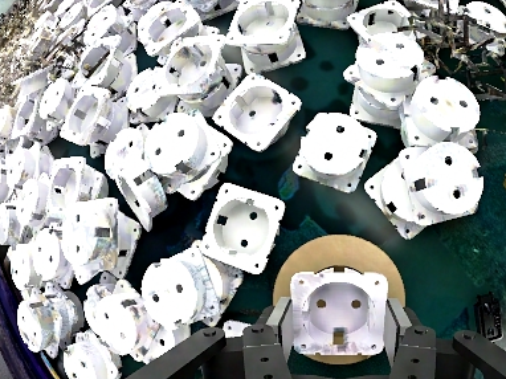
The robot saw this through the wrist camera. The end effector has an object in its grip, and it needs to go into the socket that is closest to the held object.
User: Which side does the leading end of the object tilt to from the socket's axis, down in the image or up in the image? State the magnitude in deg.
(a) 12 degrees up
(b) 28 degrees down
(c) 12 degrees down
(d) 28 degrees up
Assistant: a
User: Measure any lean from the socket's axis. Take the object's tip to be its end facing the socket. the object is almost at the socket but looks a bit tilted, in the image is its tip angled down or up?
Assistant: its tip is angled up.
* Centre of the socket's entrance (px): (338, 302)
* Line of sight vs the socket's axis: 9 degrees
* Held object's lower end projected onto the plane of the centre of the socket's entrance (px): (338, 301)
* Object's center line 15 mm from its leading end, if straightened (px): (338, 308)
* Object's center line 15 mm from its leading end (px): (338, 313)
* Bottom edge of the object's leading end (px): (338, 336)
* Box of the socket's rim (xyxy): [302, 265, 375, 337]
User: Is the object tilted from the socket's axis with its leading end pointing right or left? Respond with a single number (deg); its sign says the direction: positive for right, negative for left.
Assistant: -1
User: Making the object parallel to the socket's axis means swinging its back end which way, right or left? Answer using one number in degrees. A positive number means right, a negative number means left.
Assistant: -1
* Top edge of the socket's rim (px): (338, 265)
